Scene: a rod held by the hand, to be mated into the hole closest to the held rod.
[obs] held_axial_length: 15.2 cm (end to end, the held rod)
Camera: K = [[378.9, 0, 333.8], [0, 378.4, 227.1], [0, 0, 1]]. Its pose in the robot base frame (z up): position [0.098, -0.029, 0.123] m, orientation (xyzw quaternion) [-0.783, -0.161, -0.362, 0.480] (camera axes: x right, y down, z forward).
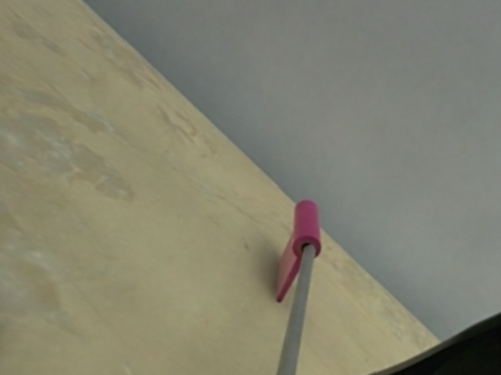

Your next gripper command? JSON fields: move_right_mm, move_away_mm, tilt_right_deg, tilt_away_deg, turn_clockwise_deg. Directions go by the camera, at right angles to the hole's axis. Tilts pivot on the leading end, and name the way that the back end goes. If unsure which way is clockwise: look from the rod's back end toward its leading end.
{"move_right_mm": -2.2, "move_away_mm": 3.0, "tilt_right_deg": 5, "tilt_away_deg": 6, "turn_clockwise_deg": 0}

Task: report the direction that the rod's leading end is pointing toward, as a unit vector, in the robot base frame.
[0.17, 0.99, 0.00]

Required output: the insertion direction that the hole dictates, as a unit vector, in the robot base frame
[0.04, 1.00, 0.00]

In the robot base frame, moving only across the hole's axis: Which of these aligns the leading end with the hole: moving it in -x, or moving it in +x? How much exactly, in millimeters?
+x, 0.5 mm
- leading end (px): (310, 245)
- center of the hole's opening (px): (307, 248)
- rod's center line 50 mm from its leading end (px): (301, 291)
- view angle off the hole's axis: 31°
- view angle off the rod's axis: 25°
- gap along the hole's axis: 2.4 mm
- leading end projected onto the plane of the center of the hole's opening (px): (310, 243)
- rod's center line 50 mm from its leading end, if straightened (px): (312, 300)
